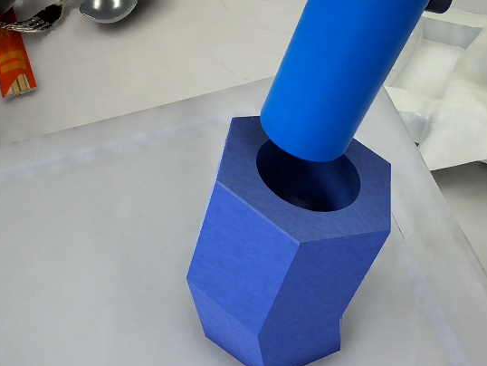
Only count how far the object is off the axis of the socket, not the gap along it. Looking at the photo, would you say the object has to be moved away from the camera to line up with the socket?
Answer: No

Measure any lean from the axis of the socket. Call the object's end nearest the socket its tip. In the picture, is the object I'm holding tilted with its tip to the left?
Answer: Yes

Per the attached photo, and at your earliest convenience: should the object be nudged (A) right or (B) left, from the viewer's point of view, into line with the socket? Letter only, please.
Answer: A

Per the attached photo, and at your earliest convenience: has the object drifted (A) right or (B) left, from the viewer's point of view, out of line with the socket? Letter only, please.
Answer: B
